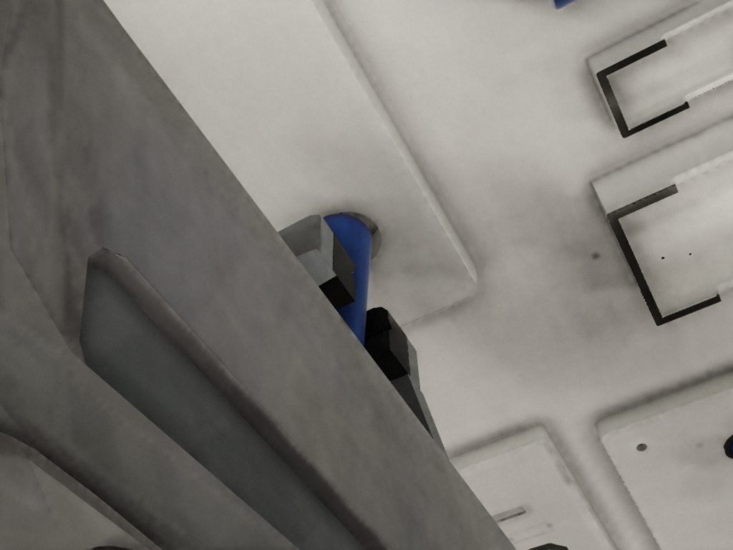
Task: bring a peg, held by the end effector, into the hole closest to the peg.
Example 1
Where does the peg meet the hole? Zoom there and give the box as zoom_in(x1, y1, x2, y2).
zoom_in(270, 170, 400, 300)
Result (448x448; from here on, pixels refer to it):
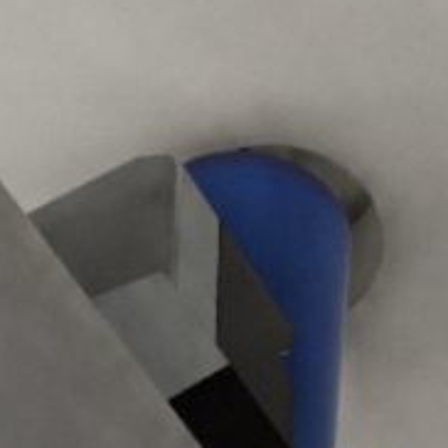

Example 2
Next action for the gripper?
Swing the peg's rear end 8 degrees to the near side, pivoting on its leading end. Shift the peg 2.3 mm right and 2.2 mm to the far side. Then slide it straight in.
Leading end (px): (245, 233)
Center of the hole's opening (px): (274, 243)
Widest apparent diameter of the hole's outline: 217 px
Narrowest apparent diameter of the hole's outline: 187 px
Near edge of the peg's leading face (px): (254, 147)
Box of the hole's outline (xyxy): [166, 147, 382, 334]
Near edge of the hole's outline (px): (284, 146)
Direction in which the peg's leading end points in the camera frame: [0.05, -0.64, 0.77]
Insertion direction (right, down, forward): [0.03, -0.53, 0.84]
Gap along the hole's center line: 2.9 mm
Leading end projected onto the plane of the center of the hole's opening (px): (247, 214)
